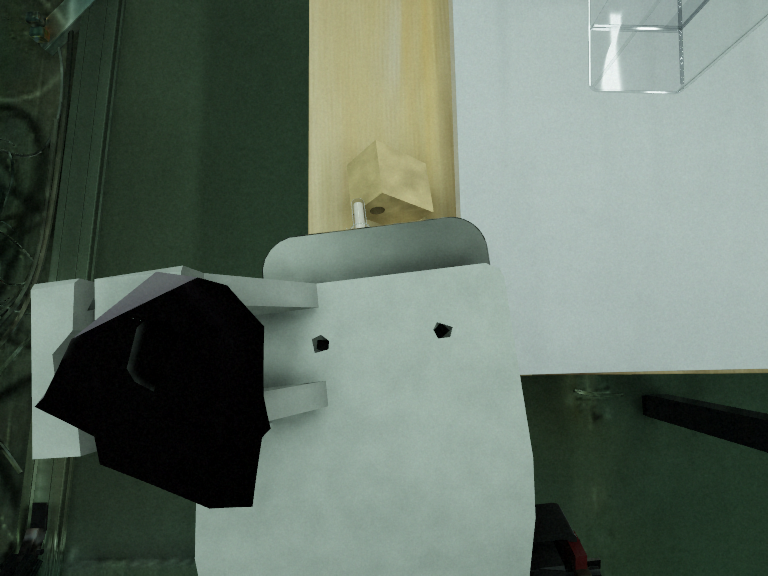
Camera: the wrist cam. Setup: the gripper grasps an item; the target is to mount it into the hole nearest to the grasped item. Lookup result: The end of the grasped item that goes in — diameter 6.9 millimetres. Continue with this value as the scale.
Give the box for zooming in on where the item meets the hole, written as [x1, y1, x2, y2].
[310, 160, 410, 260]
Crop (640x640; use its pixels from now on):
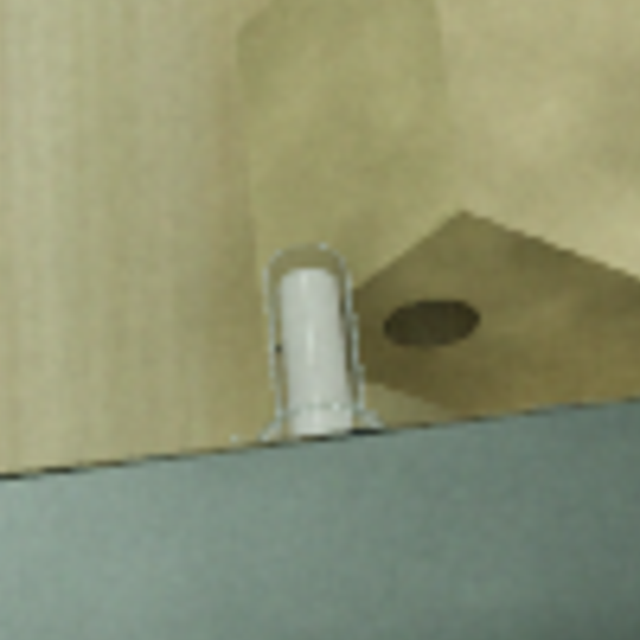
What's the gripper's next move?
Swing the item's back end 4.2° away from the camera, pivoting on its leading end. Shift the item 1.0 cm right and 1.2 cm away from the camera. Then push it straight in.
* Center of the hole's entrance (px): (431, 324)
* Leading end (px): (305, 263)
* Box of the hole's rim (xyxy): [383, 298, 479, 348]
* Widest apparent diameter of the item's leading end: 82 px
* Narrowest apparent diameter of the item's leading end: 49 px
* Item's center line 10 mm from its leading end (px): (315, 367)
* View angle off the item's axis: 54.4°
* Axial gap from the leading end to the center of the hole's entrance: 0.0 cm
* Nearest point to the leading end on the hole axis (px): (431, 326)
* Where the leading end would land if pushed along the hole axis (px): (304, 260)
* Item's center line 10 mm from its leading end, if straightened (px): (316, 372)
